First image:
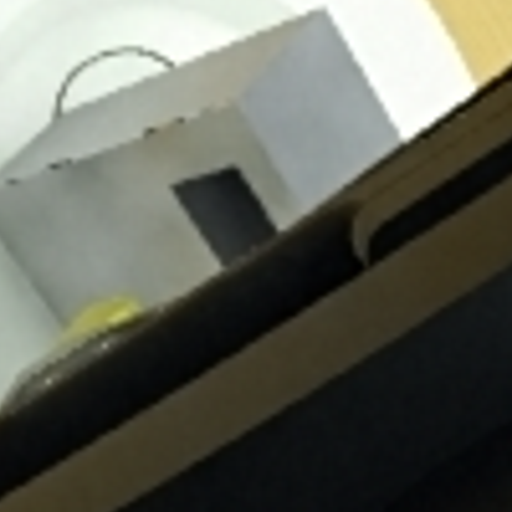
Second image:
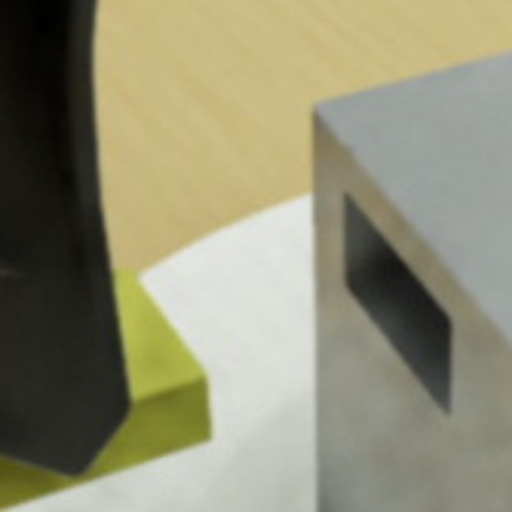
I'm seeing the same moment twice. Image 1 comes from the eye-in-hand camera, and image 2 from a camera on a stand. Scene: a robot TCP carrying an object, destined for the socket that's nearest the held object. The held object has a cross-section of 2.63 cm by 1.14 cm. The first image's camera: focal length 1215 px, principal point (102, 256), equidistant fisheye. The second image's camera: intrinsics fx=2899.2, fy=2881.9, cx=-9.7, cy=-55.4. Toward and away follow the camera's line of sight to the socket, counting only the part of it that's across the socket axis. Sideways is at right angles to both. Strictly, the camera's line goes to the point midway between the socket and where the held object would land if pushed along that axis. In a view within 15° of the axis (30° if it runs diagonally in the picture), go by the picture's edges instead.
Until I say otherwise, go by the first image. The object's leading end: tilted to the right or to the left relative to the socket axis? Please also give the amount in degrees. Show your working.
Leading end at (157, 364)
10 mm back along its center line: (122, 407)
If it were straight, that would be at (123, 406)
The difference has a component of 0.1 px to the left
At about 6.58 px/mm, that's 0.1 / 6.58 = 0.0 mm
Its back end leans asin(0.0 / 10) = 0° that way
Answer: 0°

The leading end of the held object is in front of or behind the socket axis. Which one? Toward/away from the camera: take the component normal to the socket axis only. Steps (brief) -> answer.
The first image: leading end at (157, 364), socket at (249, 249)
The second image: leading end at (171, 350), socket at (396, 302)
Let g be the gap along the axis, d the offset away from the first image's camera, and s the offset to the right in the first image
s ≈ 0.3 mm
In the first image it looks 22.9 mm out along the axis: 0.75 g + 0.66 d = 22.9
In the second image it looks -2.0 mm across the axis (down is positive): 0.97 d + 0.25 s = -2.0
Solving: g = 32.4 mm, d = -2.1 mm
Answer: in front

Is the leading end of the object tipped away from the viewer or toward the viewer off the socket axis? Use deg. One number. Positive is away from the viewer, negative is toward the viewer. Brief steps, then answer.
If it were straight, the object would be seen about 56° from end-on
It's seen about 58° from end-on
Its back end leans 58 - 56 = 2° away from the viewer, so its leading end points toward the viewer
Answer: -2

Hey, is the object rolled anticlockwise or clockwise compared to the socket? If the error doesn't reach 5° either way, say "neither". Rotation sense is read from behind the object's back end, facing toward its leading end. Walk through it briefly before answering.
Across its leading end, its midline runs from (109, 299) to (203, 425)
Matched to the socket, that would run from (111, 299) to (201, 425)
So it's rolled about 2° anticlockwise
Answer: neither
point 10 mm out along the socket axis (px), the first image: (220, 283)
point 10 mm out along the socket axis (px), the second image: (327, 321)
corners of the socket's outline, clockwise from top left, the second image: (344, 188), (452, 320), (450, 420), (344, 285)
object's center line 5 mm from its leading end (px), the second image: (135, 362)
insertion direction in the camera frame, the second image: [0.94, -0.23, 0.26]
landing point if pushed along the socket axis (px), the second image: (393, 287)
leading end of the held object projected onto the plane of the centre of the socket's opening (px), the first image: (255, 243)
